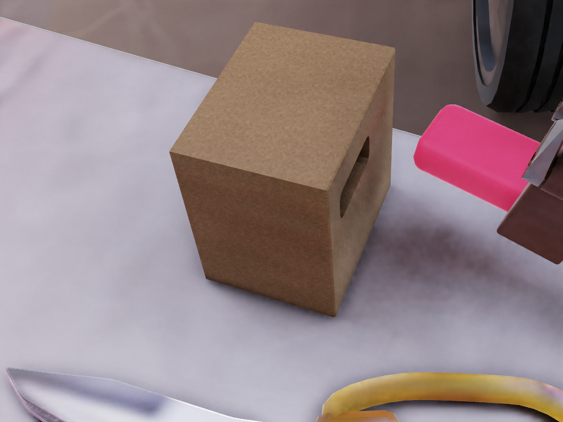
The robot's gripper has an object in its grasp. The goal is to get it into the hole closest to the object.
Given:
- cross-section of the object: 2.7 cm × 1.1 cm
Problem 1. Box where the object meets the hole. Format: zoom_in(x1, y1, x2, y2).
zoom_in(280, 10, 550, 280)
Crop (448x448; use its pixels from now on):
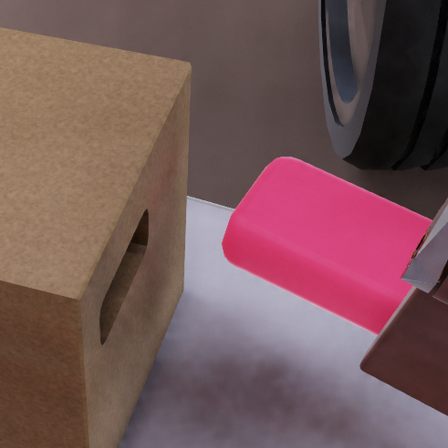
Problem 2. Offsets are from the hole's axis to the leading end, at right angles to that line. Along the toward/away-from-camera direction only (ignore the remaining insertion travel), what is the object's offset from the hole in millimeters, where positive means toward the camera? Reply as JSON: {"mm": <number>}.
{"mm": -15.3}
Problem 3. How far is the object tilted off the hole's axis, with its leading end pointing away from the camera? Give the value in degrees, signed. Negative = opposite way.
-0.6
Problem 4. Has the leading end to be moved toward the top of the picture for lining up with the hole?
No
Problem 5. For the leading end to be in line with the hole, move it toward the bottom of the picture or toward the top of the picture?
Down
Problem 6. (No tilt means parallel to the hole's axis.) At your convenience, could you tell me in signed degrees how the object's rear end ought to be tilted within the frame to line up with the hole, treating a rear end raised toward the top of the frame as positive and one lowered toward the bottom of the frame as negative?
+12.9°
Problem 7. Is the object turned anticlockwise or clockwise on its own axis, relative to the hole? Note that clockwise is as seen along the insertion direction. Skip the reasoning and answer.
Clockwise
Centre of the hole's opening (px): [125, 276]
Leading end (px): [244, 201]
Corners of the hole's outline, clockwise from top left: [148, 202], [148, 246], [100, 351], [99, 309]
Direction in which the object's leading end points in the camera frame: [-0.85, -0.45, 0.26]
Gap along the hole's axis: 16.5 mm
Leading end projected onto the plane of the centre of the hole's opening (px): [164, 184]
